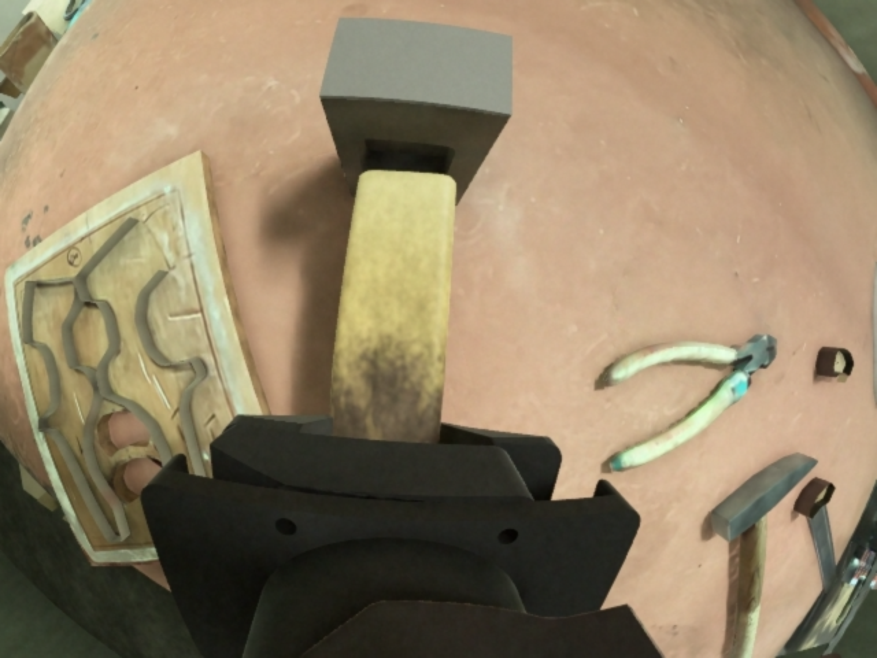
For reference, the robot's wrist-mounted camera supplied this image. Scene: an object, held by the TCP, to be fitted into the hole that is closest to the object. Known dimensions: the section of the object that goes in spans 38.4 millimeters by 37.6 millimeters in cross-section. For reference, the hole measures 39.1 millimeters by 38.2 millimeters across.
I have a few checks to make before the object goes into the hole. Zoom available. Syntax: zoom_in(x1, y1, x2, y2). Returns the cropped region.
zoom_in(210, 40, 610, 440)
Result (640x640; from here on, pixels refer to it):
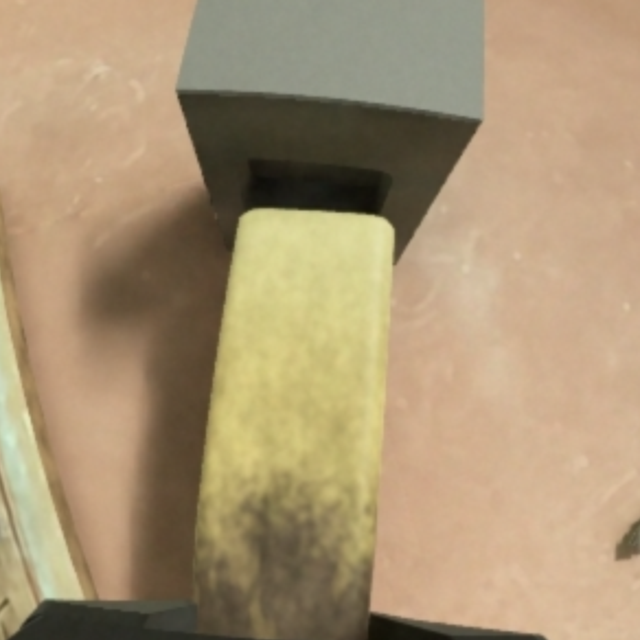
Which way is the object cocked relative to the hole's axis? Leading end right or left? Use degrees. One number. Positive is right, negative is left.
1
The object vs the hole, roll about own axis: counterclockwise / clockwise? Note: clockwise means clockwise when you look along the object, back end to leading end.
Counterclockwise
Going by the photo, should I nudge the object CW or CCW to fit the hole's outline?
Nudge it 7° CW.
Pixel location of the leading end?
(321, 235)
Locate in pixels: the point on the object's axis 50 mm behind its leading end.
(301, 428)
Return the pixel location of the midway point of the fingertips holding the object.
(284, 628)
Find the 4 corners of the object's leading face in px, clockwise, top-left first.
(239, 204), (392, 213), (388, 263), (264, 254)
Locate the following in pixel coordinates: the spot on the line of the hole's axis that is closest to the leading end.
(307, 235)
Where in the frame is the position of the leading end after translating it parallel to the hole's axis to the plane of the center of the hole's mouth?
(325, 195)
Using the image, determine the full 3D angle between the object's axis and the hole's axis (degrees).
1 degree
